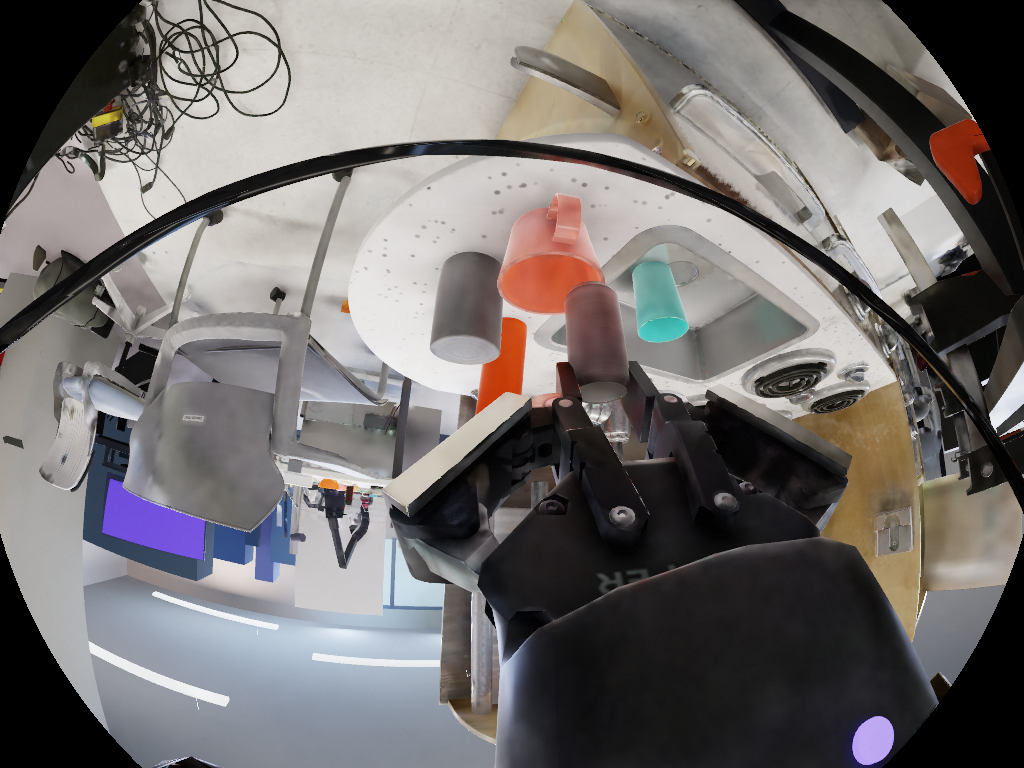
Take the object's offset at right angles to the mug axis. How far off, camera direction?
5.9 mm too close to the camera.
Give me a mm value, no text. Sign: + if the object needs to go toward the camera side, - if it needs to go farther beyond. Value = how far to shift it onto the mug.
-5.9
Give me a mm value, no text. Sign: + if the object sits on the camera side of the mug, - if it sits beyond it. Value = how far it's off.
5.9
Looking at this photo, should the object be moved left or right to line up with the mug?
It should be moved left.
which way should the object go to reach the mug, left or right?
left
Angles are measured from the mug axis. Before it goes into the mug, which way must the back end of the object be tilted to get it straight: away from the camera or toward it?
The back end must be tilted 5° away from the camera.
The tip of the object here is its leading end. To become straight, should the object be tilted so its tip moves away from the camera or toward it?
It should be tilted so its tip moves toward the camera.
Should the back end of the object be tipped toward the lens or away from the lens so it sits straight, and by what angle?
Away from the lens, 5°
